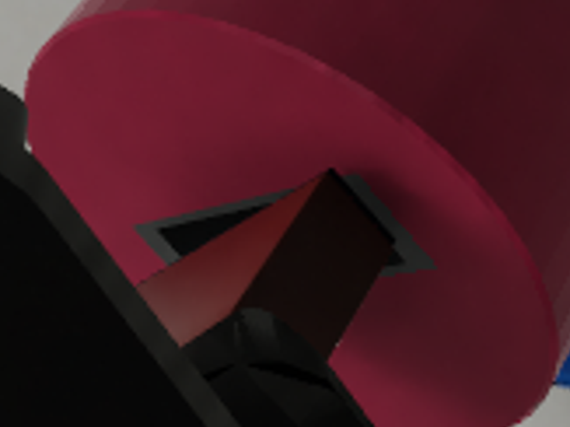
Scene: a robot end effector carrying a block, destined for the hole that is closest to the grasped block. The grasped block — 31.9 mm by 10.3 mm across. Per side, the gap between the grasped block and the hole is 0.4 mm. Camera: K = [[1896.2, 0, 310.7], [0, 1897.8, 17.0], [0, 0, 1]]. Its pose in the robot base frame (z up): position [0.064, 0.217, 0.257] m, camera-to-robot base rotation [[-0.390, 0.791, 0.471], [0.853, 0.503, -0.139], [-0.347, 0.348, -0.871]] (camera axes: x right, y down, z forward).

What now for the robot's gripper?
Swing the block's rear end 16 deg further from the camera, pivoting on its leading end. Turn it 7 deg clockwise, as seen from its rear end. Move the block 0.0075 m further from the camera. Then slide it straight in.

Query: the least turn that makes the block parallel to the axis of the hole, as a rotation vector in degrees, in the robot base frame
[2, 15, -1]

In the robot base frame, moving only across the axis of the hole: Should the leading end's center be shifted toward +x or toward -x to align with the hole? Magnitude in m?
0.0068 m +x

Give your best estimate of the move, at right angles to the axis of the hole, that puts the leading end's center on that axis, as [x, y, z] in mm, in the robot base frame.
[6.8, -0.7, -3.1]
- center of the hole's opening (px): (274, 245)
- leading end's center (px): (260, 262)
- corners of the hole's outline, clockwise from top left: (155, 229), (341, 186), (406, 263), (216, 296)
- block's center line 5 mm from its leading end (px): (240, 292)
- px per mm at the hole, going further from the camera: 4.7
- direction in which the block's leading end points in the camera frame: [0.38, -0.49, 0.79]
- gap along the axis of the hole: 0.0069 m
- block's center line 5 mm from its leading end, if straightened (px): (236, 298)
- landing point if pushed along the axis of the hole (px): (293, 214)
